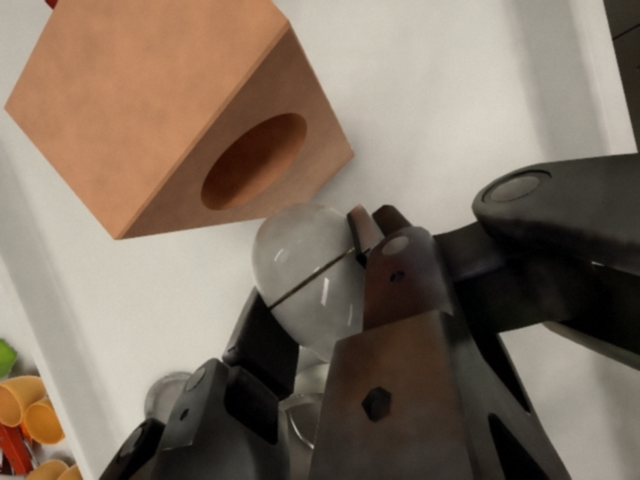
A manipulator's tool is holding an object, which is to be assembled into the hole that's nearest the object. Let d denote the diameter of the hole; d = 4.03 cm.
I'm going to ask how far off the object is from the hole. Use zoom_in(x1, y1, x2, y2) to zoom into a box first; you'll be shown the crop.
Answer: zoom_in(80, 10, 450, 380)
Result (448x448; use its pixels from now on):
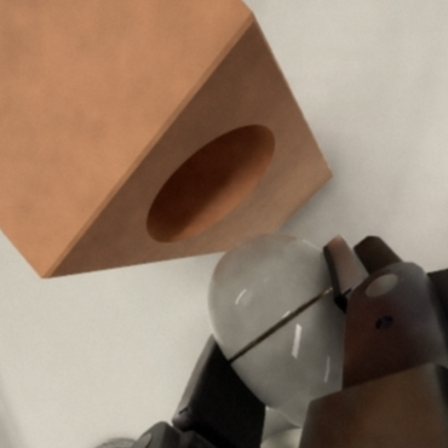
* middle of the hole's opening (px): (216, 190)
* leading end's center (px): (236, 246)
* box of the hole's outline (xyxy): [146, 125, 274, 242]
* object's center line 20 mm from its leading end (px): (276, 302)
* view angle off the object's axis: 74°
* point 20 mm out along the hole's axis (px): (266, 247)
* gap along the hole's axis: 12 mm
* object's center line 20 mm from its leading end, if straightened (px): (281, 298)
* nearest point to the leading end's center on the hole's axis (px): (247, 225)
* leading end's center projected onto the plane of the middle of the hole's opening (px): (209, 215)
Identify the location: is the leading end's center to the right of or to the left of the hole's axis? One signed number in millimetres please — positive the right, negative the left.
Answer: -6
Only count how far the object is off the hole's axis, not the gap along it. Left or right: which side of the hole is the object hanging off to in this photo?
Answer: left
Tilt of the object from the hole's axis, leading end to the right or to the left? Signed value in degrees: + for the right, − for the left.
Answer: +5
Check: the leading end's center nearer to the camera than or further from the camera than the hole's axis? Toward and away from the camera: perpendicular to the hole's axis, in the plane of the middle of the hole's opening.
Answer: further
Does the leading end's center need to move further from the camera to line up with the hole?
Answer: no
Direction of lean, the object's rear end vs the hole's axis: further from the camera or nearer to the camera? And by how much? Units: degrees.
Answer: nearer, 3°
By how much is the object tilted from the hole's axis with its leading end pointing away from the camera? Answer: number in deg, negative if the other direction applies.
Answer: +3
